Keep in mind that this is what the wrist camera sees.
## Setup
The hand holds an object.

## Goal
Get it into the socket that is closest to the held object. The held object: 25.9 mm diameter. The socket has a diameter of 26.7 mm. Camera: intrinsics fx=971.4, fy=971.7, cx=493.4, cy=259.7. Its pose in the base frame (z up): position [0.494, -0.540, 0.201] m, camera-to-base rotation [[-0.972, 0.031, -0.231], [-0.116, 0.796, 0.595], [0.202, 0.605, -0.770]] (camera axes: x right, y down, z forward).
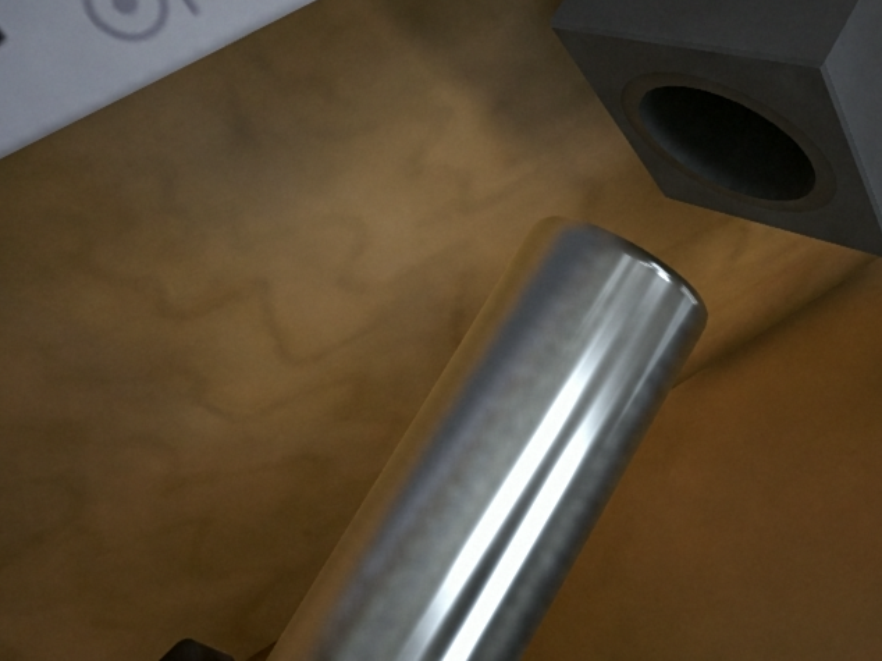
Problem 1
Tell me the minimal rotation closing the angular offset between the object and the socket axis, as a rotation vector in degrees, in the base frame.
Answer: [1, -1, 0]
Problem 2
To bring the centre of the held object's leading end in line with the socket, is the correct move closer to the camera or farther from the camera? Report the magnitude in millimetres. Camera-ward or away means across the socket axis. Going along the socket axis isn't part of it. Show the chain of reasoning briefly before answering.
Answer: Leading end at x=624, y=265, socket at x=724, y=146
Gap along the axis ≈ 23.3 mm
Pushed straight in, it lands at x=705, y=123
Its miss has a component of 11.8 px closer to the camera
Scale that way ≈ 3.12 px/mm
Offset = 11.8 / 3.12 = 3.8 mm
Answer: Farther, 3.8 mm
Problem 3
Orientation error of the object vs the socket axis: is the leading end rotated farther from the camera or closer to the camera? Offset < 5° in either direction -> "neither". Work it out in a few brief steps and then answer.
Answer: If it were straight, the object would be seen about 74° from end-on
It's seen about 75° from end-on
Its back end leans 75 - 74 = 1° farther from the camera, so its leading end points closer to the camera
Answer: neither
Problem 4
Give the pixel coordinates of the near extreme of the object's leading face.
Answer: x=636, y=240
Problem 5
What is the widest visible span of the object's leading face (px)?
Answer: 197 px
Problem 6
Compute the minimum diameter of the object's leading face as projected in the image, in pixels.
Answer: 52 px
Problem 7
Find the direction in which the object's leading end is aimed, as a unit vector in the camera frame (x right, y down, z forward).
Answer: [0.52, -0.83, 0.20]
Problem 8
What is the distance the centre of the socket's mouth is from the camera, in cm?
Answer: 14.1 cm
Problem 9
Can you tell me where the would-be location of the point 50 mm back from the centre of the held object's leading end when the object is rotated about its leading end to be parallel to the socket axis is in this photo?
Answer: x=425, y=612
